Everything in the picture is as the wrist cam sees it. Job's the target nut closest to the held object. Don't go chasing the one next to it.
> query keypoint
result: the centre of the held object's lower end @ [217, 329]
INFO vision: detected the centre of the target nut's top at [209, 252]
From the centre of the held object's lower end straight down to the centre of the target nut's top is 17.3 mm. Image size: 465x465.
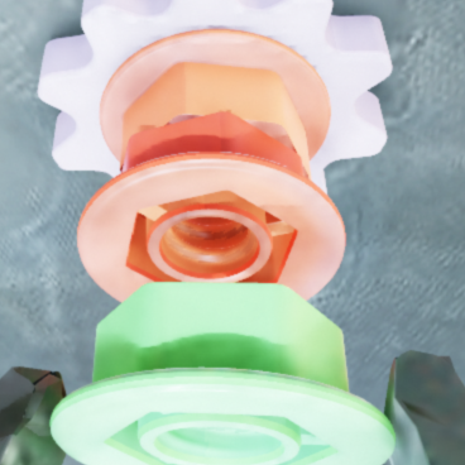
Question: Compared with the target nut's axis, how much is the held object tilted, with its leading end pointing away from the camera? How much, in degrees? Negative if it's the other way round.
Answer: -10
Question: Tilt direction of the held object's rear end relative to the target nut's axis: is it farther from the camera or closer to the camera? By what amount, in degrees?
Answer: 10° farther
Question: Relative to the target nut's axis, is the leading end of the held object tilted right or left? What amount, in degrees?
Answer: 1° right
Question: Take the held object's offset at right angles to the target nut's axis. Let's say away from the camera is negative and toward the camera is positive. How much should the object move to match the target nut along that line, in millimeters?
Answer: -9.2 mm
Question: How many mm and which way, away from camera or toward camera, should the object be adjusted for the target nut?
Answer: 9.2 mm away from the camera.
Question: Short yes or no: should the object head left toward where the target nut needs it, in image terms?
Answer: Yes
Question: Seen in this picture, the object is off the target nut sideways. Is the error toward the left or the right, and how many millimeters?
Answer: Toward the right, 0.6 mm
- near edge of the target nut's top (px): [205, 160]
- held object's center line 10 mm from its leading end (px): [218, 422]
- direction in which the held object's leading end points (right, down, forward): [0.08, -0.78, 0.63]
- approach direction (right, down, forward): [0.07, -0.65, 0.76]
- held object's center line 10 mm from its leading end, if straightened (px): [220, 415]
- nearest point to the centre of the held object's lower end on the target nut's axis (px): [213, 373]
